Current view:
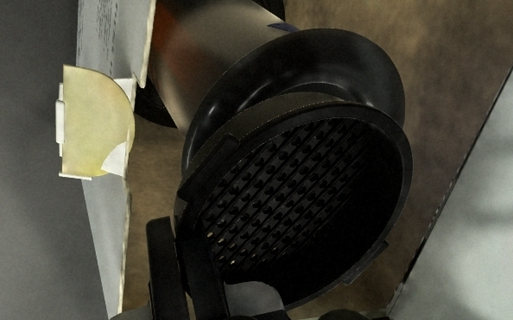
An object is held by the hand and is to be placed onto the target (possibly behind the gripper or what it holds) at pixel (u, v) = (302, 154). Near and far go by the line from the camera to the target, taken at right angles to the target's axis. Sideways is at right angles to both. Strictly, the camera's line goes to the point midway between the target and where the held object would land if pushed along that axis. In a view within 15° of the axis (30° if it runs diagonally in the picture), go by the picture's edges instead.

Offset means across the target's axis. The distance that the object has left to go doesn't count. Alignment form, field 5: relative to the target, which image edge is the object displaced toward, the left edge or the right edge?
Left edge

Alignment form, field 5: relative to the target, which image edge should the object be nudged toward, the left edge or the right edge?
Right edge

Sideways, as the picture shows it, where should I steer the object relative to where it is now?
Further right

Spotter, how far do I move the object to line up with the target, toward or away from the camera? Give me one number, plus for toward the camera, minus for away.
-11.3 mm

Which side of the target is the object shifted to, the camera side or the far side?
The camera side, 11.3 mm.
